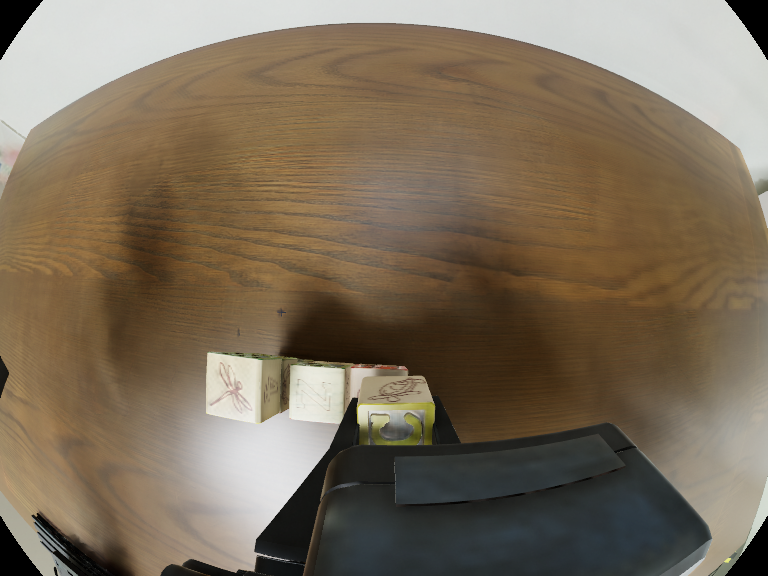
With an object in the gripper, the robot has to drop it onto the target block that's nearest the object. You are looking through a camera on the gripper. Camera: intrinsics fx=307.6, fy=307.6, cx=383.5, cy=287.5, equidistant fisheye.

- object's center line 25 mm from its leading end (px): (395, 430)
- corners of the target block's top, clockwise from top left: (351, 366), (407, 369), (405, 426), (349, 423)
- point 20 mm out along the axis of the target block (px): (377, 404)
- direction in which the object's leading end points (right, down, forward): [0.00, -0.07, 1.00]
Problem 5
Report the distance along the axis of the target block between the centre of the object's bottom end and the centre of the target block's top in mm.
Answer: Can't tell exactly when looking along the axis: roughly 0 to 12 mm. A side view would help.
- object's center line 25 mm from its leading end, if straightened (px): (395, 415)
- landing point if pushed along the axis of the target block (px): (393, 401)
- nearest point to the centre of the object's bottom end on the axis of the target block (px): (377, 400)
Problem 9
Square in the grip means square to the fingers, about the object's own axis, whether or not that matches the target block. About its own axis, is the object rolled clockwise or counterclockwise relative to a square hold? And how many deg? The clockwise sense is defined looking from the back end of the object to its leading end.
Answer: counterclockwise, 1 deg
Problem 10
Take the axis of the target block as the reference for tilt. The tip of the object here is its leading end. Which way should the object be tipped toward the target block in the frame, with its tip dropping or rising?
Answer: dropping
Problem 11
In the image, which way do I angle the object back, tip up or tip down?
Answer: Tip down
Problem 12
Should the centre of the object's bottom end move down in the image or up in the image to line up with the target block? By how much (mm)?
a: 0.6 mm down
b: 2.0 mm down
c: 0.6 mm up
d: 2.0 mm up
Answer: d
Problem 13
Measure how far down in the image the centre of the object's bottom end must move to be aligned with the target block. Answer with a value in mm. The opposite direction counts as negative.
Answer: -2.0
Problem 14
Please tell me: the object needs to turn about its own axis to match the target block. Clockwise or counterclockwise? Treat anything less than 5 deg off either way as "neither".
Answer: neither
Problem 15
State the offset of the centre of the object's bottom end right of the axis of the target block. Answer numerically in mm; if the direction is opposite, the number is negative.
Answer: +7.6
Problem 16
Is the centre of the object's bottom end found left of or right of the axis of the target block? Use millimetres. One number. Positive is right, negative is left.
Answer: +7.6
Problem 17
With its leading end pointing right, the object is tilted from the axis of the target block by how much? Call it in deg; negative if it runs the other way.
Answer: 0
